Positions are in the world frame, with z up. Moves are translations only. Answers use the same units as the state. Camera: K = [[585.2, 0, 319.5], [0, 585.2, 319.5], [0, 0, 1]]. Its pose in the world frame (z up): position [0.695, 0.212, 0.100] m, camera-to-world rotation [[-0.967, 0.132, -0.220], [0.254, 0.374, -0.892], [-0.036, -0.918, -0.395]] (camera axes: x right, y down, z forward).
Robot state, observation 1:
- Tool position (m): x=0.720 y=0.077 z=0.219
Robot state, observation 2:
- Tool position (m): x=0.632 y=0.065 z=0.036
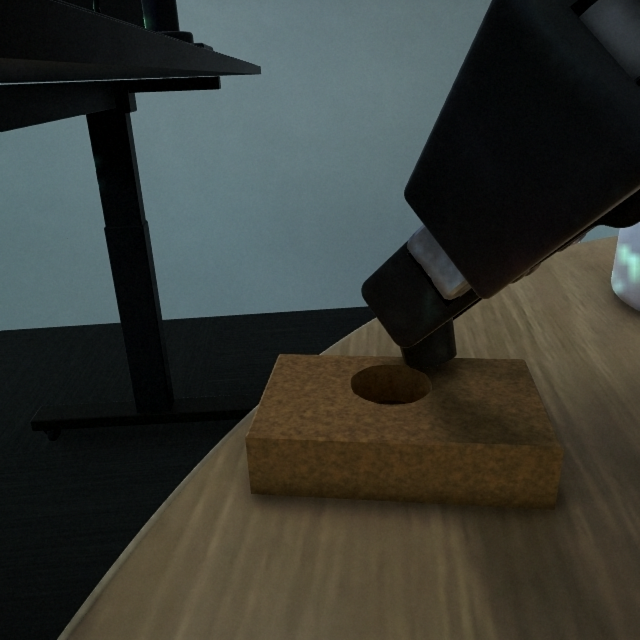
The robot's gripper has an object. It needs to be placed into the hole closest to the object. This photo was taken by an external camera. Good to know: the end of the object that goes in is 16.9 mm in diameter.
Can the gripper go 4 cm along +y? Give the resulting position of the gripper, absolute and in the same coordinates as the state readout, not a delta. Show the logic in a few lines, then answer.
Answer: Now at x=0.632 y=0.065 z=0.036
Move by x=0.000 y=0.040 z=0.000
x: 0.632 + 0.000 = 0.632
y: 0.065 + 0.040 = 0.105
z: 0.036 + 0.000 = 0.036
So: x=0.632 y=0.105 z=0.036
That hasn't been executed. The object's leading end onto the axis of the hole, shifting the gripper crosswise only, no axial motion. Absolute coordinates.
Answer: x=0.646 y=0.070 z=0.036
